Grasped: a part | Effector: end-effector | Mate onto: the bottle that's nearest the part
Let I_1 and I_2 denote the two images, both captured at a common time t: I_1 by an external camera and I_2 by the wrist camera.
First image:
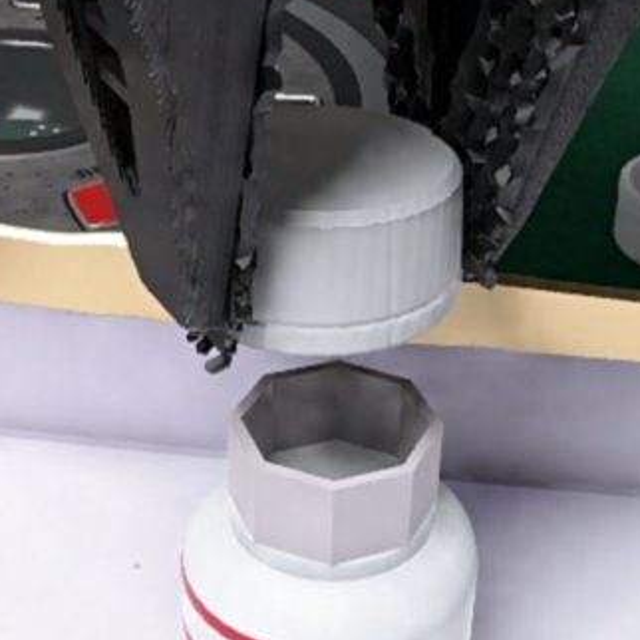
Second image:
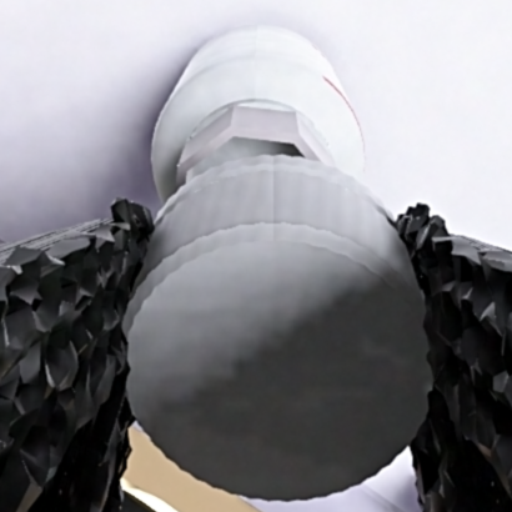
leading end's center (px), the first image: x=321, y=287
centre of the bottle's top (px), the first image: x=336, y=421
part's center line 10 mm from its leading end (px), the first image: x=320, y=201
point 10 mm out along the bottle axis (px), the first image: x=338, y=349
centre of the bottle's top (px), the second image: x=255, y=208
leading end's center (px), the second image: x=275, y=277
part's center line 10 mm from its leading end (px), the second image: x=275, y=337
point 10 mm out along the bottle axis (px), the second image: x=254, y=241
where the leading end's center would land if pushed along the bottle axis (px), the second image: x=273, y=207
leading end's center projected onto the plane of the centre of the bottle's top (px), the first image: x=317, y=427
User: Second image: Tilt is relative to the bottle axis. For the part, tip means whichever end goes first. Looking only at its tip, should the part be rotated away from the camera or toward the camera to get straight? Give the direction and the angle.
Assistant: Away from the camera, 5°
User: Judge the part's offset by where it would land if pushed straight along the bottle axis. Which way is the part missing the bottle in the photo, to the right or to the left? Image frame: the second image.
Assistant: It's missing it to the right.
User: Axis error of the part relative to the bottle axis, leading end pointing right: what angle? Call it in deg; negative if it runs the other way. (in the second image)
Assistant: 1
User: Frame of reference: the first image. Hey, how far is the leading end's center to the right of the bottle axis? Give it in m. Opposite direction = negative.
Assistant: -0.0021
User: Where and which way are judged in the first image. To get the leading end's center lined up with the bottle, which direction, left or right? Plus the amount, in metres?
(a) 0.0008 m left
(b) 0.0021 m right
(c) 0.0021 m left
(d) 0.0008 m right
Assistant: b
